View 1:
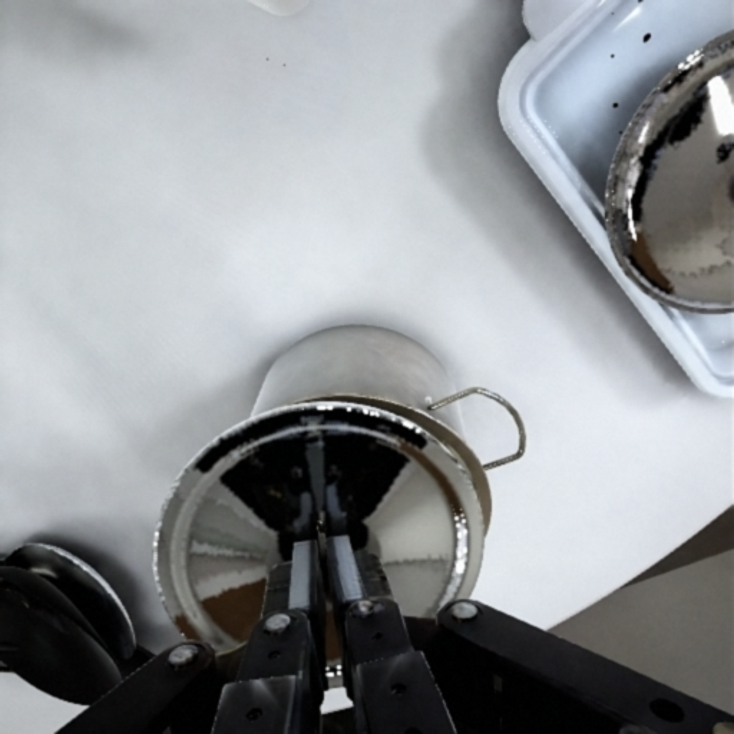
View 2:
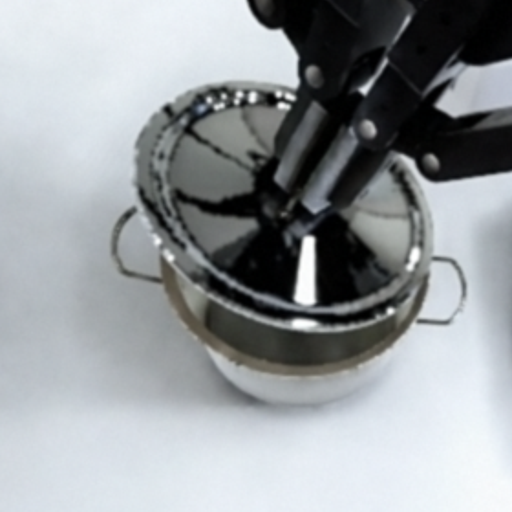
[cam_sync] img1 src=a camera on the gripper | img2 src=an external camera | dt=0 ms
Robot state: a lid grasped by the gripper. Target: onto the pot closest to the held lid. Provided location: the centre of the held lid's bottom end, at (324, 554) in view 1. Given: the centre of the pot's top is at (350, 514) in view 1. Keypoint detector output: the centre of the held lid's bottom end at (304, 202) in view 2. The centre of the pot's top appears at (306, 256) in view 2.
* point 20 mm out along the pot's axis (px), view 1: (347, 559)
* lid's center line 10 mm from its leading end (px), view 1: (325, 575)
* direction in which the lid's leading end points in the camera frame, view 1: [-0.12, -0.28, 0.95]
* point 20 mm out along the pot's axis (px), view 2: (306, 229)
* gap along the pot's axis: 23.6 mm
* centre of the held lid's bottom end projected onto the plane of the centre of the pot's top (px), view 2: (304, 236)
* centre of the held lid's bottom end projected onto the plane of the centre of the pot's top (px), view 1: (331, 501)

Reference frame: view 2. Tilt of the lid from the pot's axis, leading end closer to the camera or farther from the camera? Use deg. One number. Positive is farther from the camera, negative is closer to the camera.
-2

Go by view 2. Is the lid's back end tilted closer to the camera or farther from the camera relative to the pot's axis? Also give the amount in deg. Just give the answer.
2 degrees farther

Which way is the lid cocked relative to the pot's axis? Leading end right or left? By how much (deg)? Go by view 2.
14 degrees left

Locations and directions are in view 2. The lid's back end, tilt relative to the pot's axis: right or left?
right

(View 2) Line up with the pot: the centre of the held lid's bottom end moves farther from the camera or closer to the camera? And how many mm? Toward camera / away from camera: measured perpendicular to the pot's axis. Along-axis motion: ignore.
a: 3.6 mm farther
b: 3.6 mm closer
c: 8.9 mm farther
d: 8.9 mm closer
d

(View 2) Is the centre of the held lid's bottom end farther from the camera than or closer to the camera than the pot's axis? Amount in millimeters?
8.9 mm farther

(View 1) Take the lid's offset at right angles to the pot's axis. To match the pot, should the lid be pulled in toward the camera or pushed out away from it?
Pushed out

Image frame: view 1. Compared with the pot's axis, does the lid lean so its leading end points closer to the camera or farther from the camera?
farther

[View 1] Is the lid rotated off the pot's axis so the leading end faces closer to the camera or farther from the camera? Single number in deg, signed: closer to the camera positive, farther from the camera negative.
-13
